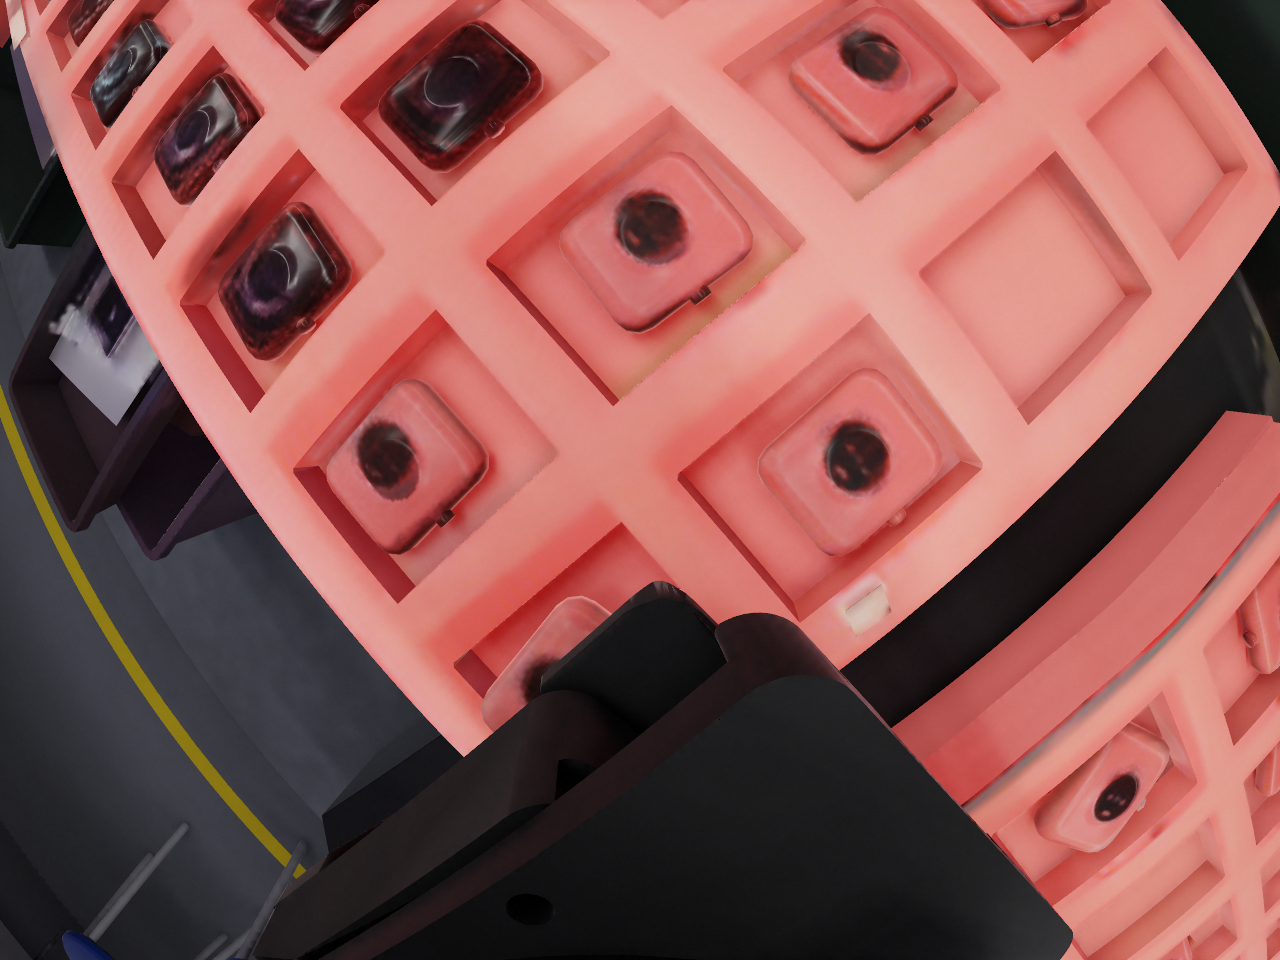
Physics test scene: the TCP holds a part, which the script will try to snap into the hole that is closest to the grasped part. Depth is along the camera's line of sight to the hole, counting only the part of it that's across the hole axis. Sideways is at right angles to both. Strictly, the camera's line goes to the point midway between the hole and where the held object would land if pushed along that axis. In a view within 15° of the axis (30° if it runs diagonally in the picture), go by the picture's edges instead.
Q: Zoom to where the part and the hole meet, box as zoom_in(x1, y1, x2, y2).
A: zoom_in(350, 460, 850, 960)
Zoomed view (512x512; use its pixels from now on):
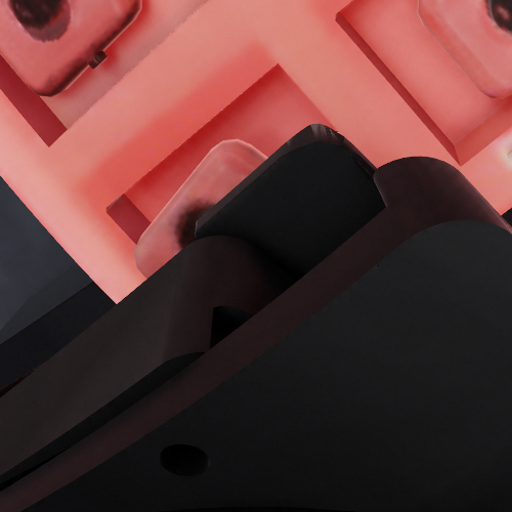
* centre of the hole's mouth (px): (249, 212)
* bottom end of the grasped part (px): (234, 234)
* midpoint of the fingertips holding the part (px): (253, 250)
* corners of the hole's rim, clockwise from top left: (102, 209), (277, 61), (407, 207), (226, 334)
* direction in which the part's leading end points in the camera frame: [-0.01, -0.07, 1.00]
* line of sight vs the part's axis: 23.8°
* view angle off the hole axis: 26.2°
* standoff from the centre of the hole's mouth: 8.7 mm
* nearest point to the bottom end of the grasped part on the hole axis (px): (243, 227)
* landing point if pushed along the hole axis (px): (240, 219)
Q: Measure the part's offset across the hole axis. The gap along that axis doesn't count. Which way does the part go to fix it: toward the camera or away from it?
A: Toward the camera, 2.8 mm.
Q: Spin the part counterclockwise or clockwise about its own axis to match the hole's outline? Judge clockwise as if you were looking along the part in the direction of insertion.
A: clockwise
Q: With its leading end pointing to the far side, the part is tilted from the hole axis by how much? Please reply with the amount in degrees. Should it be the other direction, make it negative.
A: 5.0
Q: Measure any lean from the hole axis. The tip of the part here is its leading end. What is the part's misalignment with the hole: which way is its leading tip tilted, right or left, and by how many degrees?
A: Left, 3.6 degrees
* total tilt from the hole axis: 6.2°
